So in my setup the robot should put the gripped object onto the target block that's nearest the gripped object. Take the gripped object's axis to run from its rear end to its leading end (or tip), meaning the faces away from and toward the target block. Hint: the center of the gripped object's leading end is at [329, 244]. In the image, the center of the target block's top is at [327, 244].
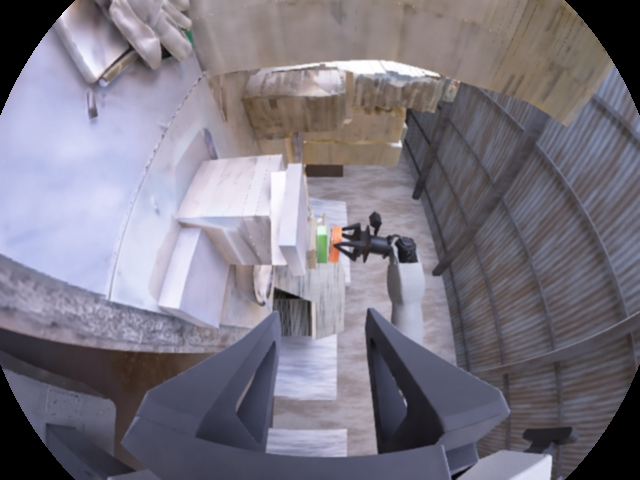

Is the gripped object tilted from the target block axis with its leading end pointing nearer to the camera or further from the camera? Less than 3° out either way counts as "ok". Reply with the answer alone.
ok
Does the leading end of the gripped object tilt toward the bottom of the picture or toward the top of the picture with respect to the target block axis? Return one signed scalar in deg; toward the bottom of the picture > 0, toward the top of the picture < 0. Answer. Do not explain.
-5.8
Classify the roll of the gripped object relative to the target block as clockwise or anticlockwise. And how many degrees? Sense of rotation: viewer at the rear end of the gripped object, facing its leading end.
anticlockwise, 12.6°
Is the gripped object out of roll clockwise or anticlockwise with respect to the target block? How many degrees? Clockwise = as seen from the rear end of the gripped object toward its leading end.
anticlockwise, 12.6°
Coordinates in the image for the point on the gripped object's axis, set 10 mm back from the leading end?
[333, 244]
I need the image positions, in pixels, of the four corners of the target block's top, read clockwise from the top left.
[327, 225], [327, 234], [327, 263], [327, 253]
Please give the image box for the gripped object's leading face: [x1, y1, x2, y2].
[328, 225, 331, 262]
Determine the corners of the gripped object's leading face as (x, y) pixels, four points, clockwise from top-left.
[331, 225], [330, 238], [328, 262], [329, 248]
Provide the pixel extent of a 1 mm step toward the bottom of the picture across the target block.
0.3
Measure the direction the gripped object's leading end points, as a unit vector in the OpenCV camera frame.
[-0.99, -0.10, 0.03]
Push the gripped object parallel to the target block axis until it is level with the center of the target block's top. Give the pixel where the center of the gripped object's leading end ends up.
[327, 244]
